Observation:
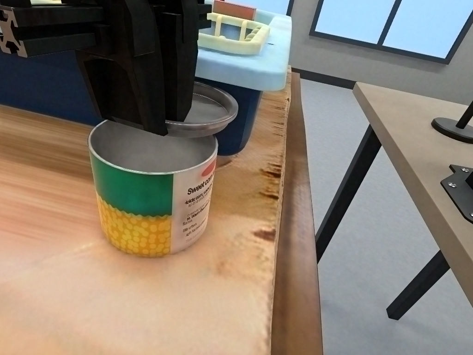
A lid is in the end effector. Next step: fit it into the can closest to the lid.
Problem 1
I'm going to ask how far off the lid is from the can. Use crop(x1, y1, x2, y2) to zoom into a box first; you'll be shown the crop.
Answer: crop(40, 0, 320, 280)
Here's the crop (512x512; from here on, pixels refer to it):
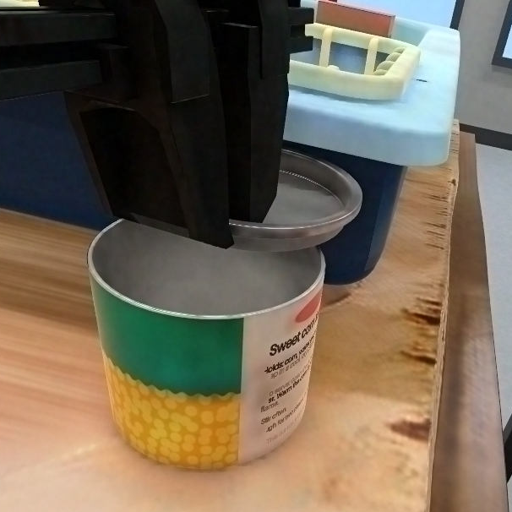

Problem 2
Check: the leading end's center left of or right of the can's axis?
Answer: Right

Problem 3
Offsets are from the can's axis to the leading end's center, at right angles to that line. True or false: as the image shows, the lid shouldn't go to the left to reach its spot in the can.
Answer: False

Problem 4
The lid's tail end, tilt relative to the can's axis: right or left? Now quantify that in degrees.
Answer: 0 degrees

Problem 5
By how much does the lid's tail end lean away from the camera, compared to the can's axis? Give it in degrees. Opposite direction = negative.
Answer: -1

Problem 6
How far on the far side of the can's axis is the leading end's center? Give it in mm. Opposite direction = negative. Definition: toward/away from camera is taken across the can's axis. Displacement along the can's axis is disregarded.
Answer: 20

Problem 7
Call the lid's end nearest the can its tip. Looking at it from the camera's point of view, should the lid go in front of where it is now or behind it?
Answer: front
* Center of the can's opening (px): (213, 251)
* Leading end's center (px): (255, 206)
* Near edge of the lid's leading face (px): (257, 252)
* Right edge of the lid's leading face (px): (344, 214)
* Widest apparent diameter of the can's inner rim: 229 px
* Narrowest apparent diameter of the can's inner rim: 109 px
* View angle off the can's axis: 61 degrees
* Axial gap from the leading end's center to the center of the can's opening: 5 mm
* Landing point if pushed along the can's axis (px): (254, 220)
